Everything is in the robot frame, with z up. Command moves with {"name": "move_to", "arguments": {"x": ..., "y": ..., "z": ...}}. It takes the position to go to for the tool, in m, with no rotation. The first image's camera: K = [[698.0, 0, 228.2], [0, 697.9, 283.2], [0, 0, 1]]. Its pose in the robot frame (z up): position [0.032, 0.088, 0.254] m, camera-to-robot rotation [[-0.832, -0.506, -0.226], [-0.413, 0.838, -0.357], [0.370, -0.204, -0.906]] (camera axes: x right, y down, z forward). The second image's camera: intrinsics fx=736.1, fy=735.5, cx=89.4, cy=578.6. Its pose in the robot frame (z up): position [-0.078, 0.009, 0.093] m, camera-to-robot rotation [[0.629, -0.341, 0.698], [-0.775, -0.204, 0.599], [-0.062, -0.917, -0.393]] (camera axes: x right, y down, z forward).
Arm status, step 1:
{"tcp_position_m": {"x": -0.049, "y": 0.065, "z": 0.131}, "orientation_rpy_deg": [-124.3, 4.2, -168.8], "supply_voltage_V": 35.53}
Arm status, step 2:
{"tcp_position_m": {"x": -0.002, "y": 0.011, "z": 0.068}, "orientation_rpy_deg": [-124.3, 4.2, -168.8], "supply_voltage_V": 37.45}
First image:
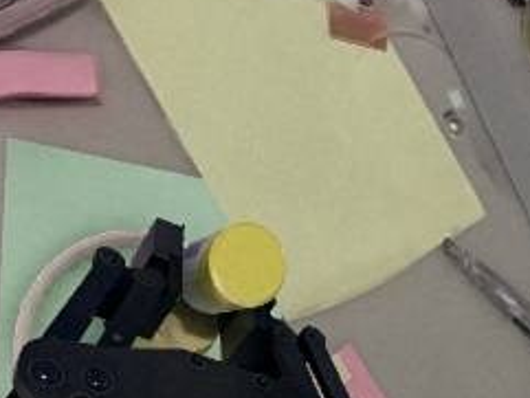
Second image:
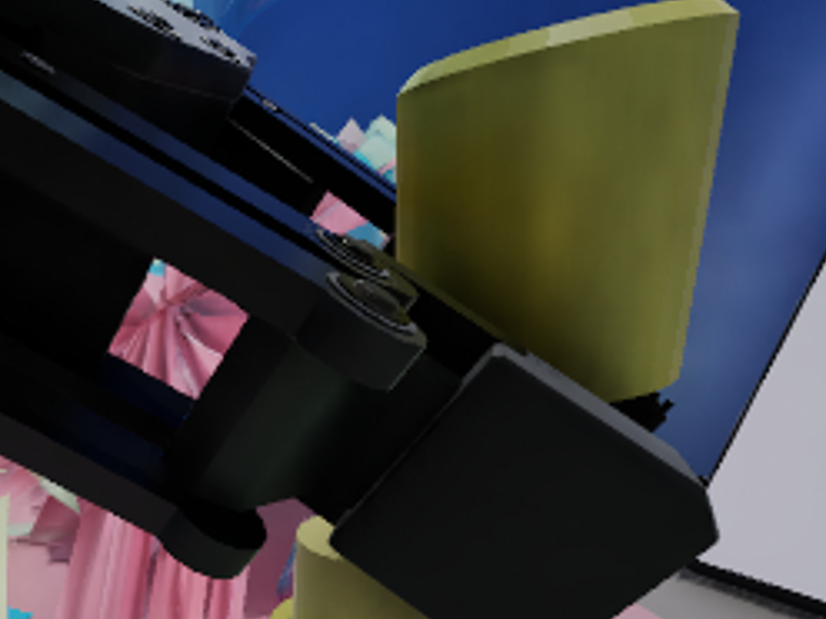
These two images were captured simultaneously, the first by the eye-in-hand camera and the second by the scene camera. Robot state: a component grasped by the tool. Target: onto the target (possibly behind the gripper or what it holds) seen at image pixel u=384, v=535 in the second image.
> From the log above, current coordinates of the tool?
{"x": -0.002, "y": 0.011, "z": 0.068}

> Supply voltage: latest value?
37.45 V

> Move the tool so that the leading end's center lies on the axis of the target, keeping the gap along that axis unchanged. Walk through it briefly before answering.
Now at {"x": -0.002, "y": 0.011, "z": 0.068}
Move by {"x": -0.005, "y": 0.009, "z": 0.000}
x: -0.002 - 0.005 = -0.007
y: 0.011 + 0.009 = 0.020
z: 0.068 + 0.000 = 0.068
So: {"name": "move_to", "arguments": {"x": -0.007, "y": 0.020, "z": 0.068}}

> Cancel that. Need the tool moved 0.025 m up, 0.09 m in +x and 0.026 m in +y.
{"name": "move_to", "arguments": {"x": 0.088, "y": 0.037, "z": 0.093}}
